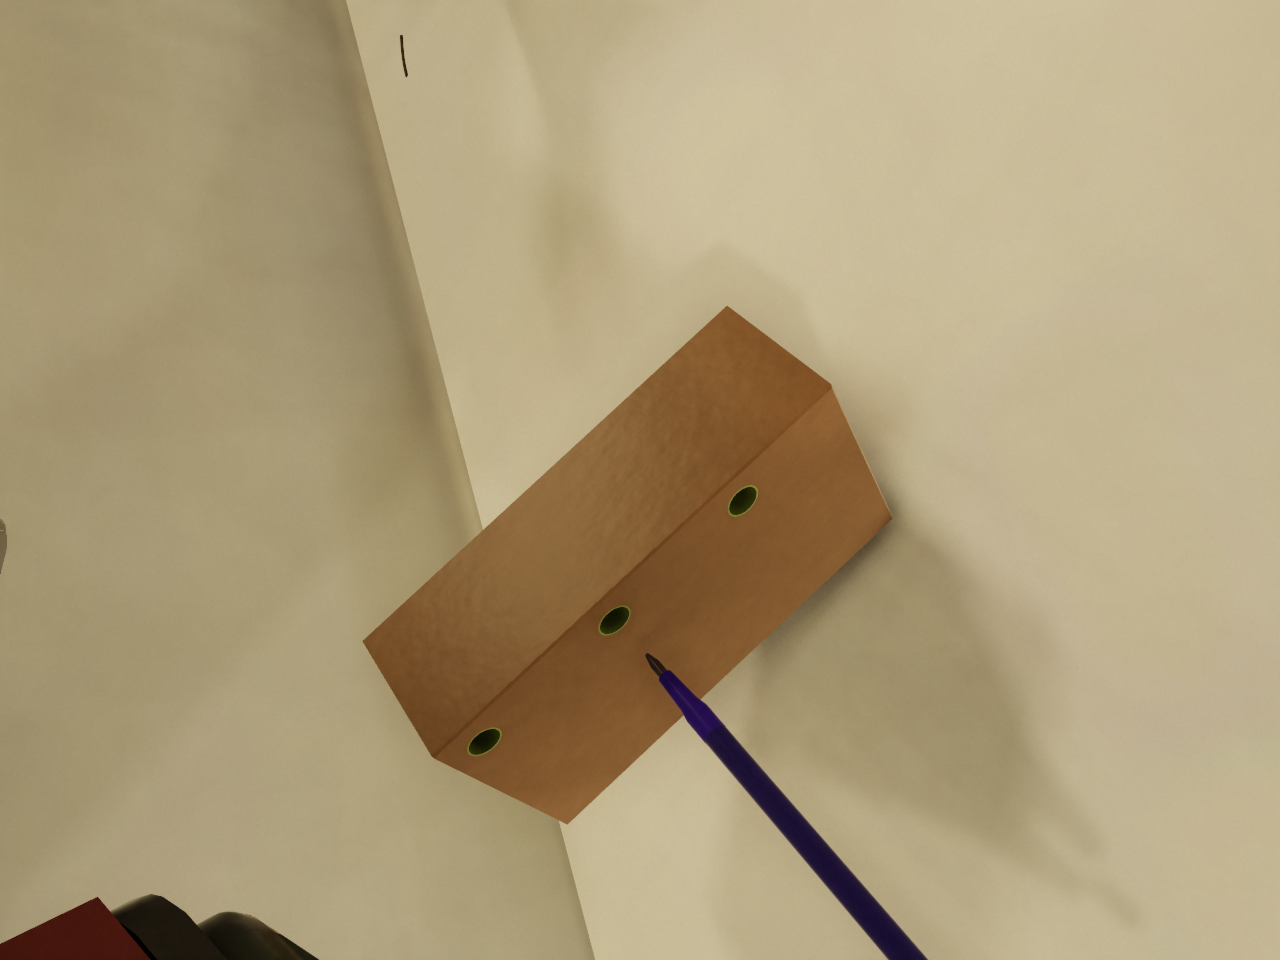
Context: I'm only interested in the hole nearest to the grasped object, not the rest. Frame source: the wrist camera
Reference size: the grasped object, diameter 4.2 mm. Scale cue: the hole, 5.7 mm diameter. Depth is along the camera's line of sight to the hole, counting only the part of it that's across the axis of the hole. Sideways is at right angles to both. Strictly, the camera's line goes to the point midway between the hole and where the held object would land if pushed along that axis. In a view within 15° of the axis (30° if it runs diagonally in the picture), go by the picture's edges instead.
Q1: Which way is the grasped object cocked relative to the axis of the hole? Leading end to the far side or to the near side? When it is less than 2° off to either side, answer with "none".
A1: none
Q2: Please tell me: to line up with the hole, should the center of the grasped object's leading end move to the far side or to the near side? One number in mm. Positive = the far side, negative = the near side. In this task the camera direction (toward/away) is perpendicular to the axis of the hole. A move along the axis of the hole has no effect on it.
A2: -9
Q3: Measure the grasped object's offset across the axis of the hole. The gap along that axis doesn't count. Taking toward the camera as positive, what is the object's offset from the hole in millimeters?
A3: -9 mm
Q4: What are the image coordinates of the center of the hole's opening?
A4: x=614, y=620
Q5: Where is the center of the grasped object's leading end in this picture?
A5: x=646, y=654
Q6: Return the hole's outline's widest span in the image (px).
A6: 35
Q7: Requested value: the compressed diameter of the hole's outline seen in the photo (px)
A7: 19
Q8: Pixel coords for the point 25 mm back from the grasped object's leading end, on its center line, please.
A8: x=736, y=759
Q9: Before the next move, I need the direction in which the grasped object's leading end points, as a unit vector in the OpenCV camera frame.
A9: [-0.55, -0.55, 0.63]
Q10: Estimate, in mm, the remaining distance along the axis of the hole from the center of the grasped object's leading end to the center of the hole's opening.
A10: 3 mm
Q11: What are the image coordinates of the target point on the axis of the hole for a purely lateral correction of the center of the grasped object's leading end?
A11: x=625, y=633
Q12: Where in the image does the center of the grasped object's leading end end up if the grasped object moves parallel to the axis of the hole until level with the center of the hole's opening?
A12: x=635, y=641
